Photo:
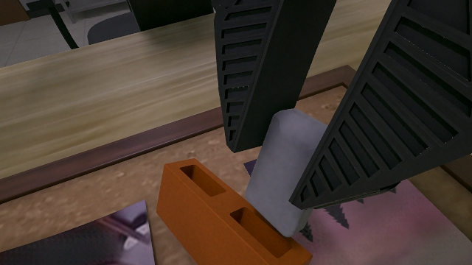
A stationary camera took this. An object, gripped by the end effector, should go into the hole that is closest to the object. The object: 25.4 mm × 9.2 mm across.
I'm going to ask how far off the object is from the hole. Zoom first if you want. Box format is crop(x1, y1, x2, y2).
crop(170, 35, 400, 265)
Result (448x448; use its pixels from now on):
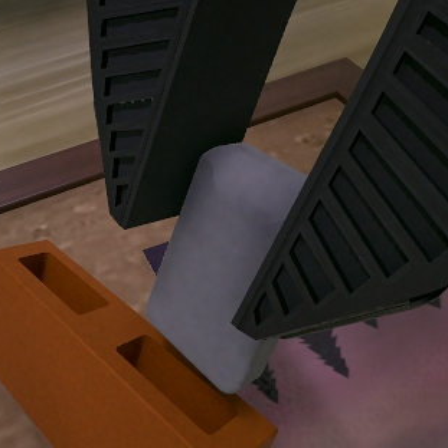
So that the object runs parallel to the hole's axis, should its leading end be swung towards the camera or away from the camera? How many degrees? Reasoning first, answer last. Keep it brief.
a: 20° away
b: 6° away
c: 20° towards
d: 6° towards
If it were straight, the object would be seen about 55° from end-on
It's seen about 49° from end-on
Its tail end leans 55 - 49 = 6° towards the camera, so its leading end points away from the camera
So: d
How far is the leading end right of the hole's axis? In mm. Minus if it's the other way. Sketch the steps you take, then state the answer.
Leading end at [196, 348], hole at [174, 379]
Gap along the axis ≈ 9.2 mm
Pushed straight in, it lands at [183, 383]
Its miss has a component of 10.3 px right
Scale that way ≈ 4.86 px/mm
Offset = 10.3 / 4.86 = 2.1 mm
So: 2.1
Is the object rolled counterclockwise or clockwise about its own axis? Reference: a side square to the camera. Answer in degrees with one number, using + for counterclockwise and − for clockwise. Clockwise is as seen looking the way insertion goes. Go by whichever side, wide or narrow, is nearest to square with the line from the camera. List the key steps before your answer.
Across its leading end, its midline runs from [157, 312] to [242, 390]
Square to the camera, that would run from [144, 323] to [252, 375]
So it's rolled about 26° clockwise
So: -26
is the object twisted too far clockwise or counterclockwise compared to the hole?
clockwise
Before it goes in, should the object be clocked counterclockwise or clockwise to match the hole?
counterclockwise
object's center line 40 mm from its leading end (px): [266, 178]
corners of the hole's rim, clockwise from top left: [113, 348], [146, 333], [240, 412], [209, 437]
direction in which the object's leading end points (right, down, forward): [-0.23, 0.86, 0.45]
